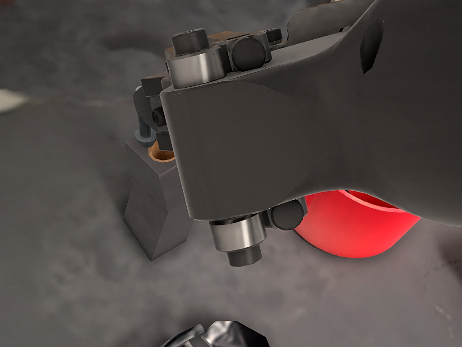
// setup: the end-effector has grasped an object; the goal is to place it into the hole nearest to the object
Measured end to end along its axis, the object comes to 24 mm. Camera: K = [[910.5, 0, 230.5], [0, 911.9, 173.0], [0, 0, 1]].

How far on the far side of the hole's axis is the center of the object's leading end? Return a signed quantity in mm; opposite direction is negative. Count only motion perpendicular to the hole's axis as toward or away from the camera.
-0.9
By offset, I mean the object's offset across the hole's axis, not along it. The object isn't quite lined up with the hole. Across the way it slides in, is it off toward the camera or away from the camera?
toward
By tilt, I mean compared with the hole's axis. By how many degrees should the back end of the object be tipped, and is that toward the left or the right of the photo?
7°, toward the left.
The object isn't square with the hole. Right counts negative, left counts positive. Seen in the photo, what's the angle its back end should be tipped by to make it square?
7°
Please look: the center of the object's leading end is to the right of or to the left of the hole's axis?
left
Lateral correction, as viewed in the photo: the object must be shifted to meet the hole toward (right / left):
Right
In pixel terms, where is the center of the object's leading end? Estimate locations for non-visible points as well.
[146, 142]
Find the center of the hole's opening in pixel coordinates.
[165, 149]
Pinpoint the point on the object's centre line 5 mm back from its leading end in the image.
[145, 131]
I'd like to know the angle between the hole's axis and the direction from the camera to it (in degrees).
45
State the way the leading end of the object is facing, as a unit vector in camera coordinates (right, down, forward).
[0.00, 0.69, 0.73]
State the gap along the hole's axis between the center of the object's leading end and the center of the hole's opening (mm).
6.0
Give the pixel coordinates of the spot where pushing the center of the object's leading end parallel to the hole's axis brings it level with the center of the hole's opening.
[150, 155]
